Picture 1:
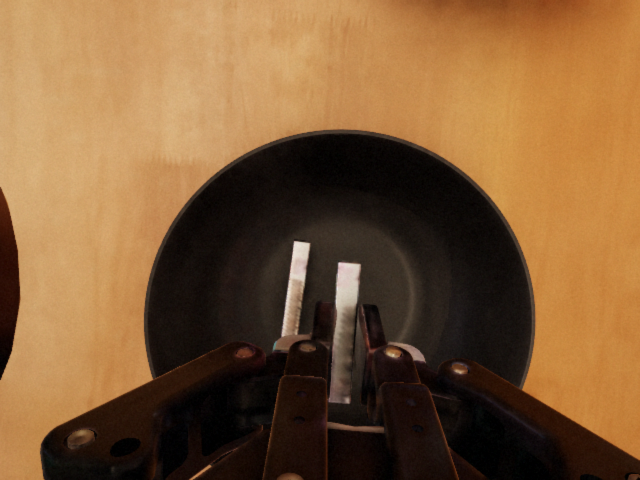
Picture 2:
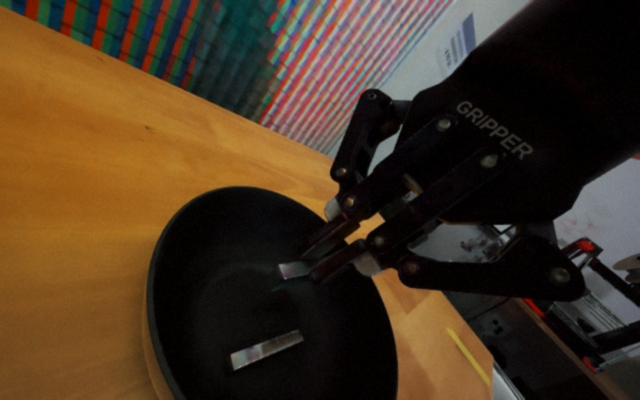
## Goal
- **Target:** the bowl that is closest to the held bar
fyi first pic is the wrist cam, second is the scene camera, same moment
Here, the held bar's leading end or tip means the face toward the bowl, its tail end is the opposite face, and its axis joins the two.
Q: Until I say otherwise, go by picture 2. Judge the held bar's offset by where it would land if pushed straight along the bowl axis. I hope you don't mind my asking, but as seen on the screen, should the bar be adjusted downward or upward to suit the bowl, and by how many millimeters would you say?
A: Downward, 1.0 mm

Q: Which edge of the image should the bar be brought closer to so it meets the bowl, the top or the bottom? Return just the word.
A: bottom

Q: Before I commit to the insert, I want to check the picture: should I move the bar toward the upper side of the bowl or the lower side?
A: Move it toward the lower side in the picture.

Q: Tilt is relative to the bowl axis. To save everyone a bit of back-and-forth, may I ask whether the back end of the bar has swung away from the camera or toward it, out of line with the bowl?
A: Toward

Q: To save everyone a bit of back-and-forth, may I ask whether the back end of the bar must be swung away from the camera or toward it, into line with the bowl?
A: Away

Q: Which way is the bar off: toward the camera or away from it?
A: Toward the camera, 1.2 mm.

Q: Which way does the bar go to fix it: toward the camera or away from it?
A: Away from the camera, 1.2 mm.

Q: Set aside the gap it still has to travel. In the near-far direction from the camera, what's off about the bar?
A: It's too near the camera.
